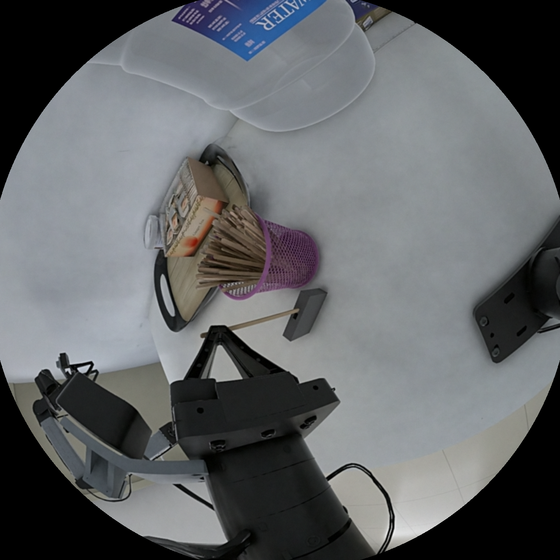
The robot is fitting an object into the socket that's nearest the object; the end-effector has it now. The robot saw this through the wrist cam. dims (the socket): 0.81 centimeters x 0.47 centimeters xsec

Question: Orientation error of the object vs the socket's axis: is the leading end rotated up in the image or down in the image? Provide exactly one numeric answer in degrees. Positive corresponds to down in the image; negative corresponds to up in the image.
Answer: -1
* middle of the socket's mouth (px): (295, 315)
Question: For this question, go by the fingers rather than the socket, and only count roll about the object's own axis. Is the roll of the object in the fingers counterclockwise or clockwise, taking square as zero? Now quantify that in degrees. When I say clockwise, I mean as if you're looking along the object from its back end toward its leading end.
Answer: Unclear from this view: probably between 44° clockwise and 25° counterclockwise. I'd look again from closer, or from another side.
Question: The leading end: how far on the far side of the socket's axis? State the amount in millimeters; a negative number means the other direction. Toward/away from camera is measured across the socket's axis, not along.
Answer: -7.7
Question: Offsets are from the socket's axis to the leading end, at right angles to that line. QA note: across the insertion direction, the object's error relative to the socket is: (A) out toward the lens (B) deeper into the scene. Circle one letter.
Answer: A
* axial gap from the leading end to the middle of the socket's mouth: 1.8 mm
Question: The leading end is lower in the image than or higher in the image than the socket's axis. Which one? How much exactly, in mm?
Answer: higher, 5.5 mm
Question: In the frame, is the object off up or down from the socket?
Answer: up
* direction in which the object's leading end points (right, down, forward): [0.76, -0.11, 0.64]
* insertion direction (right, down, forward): [0.63, -0.03, 0.78]
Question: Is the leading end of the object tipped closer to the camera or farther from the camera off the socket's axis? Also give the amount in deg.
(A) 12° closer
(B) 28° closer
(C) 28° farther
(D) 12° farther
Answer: A
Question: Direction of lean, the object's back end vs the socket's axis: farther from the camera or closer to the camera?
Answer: farther
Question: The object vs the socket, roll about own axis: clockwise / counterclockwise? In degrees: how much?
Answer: Hard to tell from this view: probably between 13° clockwise and 56° counterclockwise. I'd look again from closer, or from another side.
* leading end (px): (298, 309)
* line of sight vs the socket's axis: 36°
